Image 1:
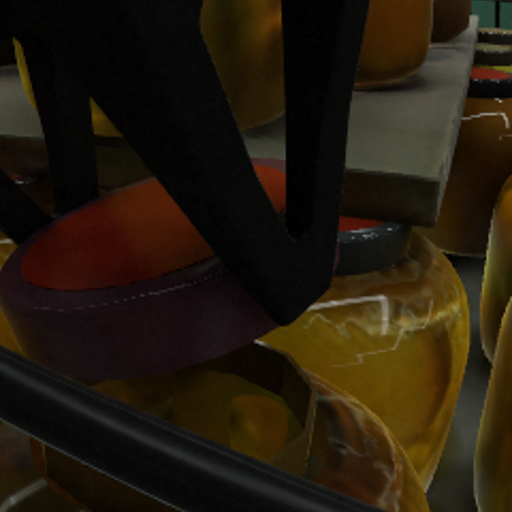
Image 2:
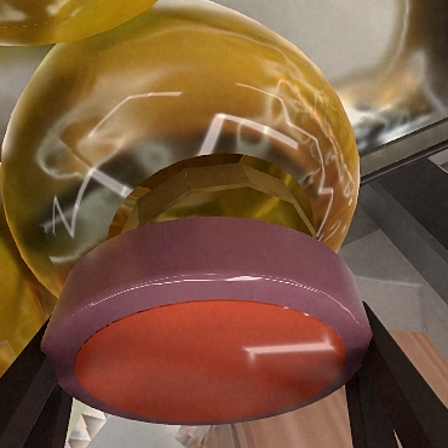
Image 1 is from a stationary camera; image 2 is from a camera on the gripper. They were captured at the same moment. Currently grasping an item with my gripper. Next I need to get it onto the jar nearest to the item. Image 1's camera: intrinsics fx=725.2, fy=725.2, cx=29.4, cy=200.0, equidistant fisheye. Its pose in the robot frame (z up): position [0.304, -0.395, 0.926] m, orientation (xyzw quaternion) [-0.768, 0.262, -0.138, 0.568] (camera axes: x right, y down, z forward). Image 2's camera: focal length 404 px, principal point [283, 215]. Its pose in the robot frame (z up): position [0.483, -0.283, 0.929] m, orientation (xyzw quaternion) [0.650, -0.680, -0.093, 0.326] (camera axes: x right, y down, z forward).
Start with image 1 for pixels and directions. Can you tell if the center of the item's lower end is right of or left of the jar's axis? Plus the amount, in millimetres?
0 mm
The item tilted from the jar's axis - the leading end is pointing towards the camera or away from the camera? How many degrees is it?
towards, 1°
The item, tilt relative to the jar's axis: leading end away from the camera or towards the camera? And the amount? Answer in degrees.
towards, 1°
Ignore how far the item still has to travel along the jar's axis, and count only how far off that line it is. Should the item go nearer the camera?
Yes
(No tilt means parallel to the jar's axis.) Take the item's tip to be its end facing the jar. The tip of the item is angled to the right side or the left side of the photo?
It is angled to the right side.
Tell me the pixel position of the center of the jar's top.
[176, 392]
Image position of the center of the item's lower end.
[174, 283]
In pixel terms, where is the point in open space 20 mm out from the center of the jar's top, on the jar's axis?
[176, 312]
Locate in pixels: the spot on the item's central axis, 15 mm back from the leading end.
[154, 220]
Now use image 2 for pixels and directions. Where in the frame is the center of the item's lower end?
[217, 316]
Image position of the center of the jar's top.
[223, 269]
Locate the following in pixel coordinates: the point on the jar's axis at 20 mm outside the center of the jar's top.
[239, 317]
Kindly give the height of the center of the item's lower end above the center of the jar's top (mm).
23 mm
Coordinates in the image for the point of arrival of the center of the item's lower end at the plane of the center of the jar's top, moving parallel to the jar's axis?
[202, 259]
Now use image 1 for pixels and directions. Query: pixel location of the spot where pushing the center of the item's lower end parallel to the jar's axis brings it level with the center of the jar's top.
[174, 372]
